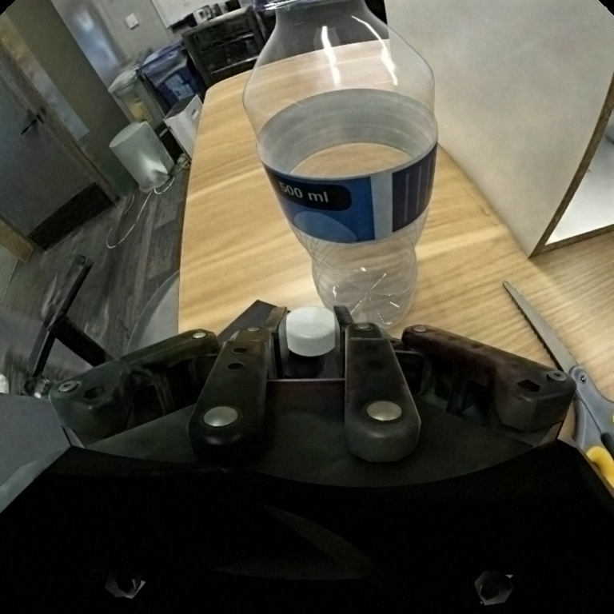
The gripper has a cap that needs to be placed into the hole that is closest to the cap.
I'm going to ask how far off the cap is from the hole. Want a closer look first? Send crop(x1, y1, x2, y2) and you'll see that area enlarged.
crop(260, 290, 370, 400)
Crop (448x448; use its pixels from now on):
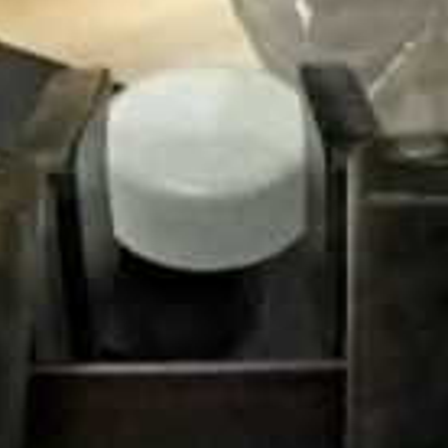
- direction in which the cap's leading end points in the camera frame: [0.04, 0.83, 0.55]
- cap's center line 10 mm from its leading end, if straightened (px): (221, 129)
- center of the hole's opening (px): (165, 285)
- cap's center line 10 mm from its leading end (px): (206, 128)
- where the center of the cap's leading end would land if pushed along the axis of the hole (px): (193, 284)
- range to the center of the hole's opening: 15.0 cm
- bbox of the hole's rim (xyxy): [61, 215, 268, 363]
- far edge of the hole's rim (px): (177, 217)
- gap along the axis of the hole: 14.5 mm
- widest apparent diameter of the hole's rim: 209 px
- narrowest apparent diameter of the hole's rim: 145 px
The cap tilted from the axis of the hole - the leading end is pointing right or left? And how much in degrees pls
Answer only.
10° right
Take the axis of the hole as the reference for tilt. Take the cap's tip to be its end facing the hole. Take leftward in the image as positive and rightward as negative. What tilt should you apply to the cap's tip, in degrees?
10°
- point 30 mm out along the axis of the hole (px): (195, 89)
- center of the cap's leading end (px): (209, 196)
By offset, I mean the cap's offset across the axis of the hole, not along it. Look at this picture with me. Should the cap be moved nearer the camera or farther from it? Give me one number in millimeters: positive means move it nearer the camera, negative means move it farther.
+1.0 mm
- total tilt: 10°
